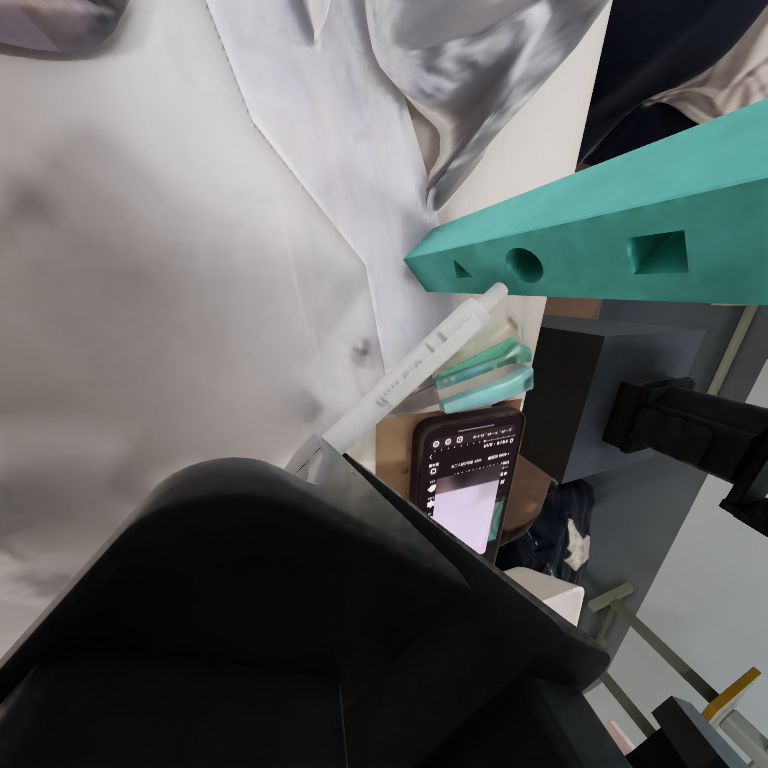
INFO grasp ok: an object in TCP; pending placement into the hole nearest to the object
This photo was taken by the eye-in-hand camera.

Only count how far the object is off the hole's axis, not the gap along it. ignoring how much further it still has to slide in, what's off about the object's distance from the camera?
it's too far

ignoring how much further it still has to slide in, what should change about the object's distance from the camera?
make it closer

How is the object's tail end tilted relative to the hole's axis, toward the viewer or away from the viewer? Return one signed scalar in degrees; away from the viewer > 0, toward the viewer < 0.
11

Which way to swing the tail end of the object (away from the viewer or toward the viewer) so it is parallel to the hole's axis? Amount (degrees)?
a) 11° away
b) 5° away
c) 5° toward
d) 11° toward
d

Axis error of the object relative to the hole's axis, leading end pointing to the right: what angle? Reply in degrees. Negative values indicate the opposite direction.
4

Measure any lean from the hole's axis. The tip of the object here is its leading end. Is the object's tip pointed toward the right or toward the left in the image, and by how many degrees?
Toward the right, 4°

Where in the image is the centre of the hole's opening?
(523, 266)

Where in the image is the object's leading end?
(503, 287)

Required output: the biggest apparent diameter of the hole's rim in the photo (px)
42

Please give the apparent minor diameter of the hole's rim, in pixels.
29

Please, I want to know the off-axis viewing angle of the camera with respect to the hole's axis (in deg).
55

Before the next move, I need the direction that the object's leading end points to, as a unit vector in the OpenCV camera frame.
[0.72, -0.67, -0.20]

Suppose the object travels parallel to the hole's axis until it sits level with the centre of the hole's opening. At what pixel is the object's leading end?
(511, 279)

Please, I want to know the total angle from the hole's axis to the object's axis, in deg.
12
